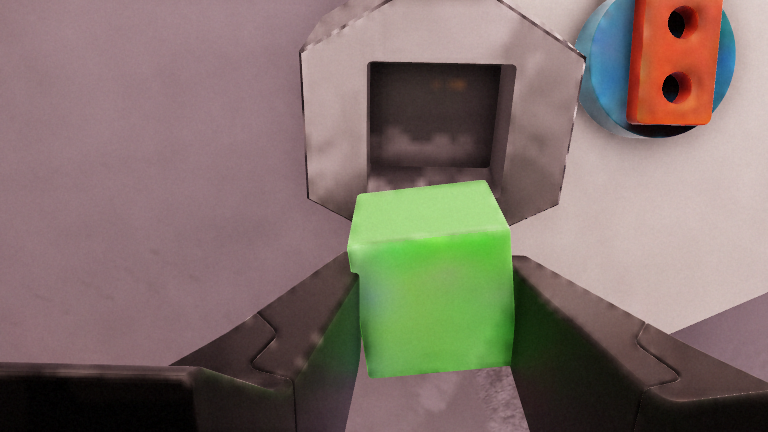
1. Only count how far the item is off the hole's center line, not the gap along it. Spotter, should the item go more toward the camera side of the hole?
Yes
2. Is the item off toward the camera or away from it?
away
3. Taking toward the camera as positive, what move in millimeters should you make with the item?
21.9 mm
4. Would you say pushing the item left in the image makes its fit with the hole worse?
Yes
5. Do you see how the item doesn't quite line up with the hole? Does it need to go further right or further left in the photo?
It needs to go further right.
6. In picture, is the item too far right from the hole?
No
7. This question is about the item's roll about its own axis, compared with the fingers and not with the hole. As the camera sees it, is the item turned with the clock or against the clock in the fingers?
against
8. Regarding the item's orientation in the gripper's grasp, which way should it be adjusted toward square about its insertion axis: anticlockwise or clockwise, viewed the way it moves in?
Clockwise
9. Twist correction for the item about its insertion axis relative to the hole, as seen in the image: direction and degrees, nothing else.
clockwise 8°
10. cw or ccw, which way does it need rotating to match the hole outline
cw
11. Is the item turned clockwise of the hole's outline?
No.
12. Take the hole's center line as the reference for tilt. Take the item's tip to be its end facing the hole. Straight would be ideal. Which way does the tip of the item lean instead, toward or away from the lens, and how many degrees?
Away from the lens, 8°
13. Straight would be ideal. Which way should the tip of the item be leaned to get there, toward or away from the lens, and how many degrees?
Toward the lens, 8°
